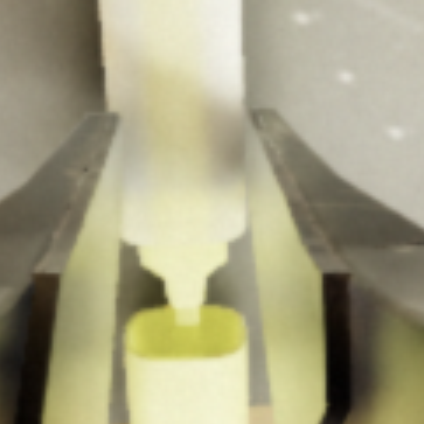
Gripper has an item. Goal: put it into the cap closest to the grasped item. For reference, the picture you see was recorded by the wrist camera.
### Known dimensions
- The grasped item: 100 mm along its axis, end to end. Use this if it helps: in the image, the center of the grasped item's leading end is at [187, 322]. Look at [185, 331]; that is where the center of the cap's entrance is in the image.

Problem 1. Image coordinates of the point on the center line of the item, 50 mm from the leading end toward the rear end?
[175, 87]
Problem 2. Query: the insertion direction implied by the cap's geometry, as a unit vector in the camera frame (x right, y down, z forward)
[0.04, 0.95, 0.31]
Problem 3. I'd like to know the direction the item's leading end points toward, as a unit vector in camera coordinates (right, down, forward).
[0.04, 0.94, 0.33]
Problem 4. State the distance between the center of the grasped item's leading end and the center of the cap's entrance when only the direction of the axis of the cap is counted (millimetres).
2.0 mm
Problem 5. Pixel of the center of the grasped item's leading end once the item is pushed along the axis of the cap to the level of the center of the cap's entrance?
[187, 331]
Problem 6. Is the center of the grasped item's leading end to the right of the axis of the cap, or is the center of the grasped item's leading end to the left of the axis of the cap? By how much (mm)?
right, 0.5 mm
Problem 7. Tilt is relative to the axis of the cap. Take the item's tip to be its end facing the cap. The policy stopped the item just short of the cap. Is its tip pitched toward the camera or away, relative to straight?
Its tip is pitched away from the camera.
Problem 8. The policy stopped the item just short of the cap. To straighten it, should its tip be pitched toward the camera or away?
Its tip should be pitched toward the camera.
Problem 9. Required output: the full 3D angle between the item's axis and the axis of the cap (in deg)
2°
